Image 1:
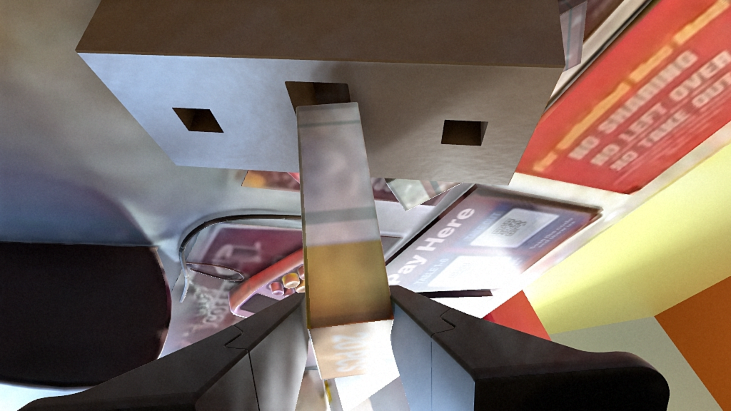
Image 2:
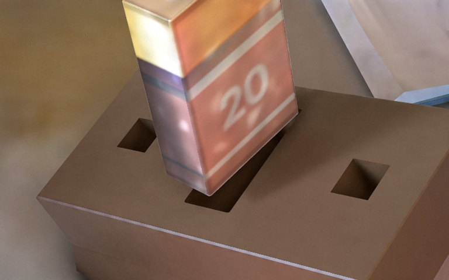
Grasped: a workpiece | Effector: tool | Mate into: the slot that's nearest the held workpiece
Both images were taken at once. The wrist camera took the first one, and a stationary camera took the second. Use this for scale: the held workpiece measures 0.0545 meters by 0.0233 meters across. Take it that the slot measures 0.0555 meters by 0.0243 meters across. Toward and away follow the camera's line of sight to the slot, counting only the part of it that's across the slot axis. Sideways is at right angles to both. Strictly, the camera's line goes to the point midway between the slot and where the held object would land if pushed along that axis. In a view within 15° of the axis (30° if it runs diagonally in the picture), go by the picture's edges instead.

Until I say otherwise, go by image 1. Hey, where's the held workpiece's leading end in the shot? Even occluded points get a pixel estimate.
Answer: (330,152)
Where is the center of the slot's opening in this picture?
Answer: (326,126)
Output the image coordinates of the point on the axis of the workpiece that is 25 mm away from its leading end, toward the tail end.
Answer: (335,200)
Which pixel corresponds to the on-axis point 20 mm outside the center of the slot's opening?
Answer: (319,166)
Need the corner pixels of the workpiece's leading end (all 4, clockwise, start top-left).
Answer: (295,105), (358,101), (357,189), (308,193)
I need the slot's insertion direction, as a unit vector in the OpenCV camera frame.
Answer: [0.11, -0.90, 0.43]
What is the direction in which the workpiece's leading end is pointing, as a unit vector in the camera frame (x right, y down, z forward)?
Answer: [-0.12, -0.81, 0.57]
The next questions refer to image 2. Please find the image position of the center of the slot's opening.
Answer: (243,155)
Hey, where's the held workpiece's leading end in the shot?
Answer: (233,143)
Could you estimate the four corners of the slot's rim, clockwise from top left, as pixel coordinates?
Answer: (256,101), (302,109), (228,213), (183,202)
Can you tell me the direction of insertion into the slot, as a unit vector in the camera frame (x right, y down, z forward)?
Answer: [0.42, 0.67, 0.61]
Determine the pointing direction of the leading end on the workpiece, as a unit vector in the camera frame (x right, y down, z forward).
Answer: [0.15, 0.72, 0.68]
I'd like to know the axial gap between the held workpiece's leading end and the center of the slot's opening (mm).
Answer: 11 mm
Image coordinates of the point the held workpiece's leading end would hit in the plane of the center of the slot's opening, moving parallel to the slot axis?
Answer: (244,161)
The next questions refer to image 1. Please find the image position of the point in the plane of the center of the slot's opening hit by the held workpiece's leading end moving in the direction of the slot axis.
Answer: (334,131)
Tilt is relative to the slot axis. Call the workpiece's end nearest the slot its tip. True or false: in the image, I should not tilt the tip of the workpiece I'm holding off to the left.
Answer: True
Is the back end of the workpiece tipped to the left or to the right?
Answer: right
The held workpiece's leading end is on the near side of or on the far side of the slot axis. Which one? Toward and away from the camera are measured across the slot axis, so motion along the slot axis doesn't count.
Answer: far side
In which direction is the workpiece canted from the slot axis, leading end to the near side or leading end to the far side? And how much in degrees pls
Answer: far side, 12 deg
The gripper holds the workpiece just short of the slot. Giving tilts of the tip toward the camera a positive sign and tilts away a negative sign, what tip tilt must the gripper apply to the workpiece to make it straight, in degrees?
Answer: +12°
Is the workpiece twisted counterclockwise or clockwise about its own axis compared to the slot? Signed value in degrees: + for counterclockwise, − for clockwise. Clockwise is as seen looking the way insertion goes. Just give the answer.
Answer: -5
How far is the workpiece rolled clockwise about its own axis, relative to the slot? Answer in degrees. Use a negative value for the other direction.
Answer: +5
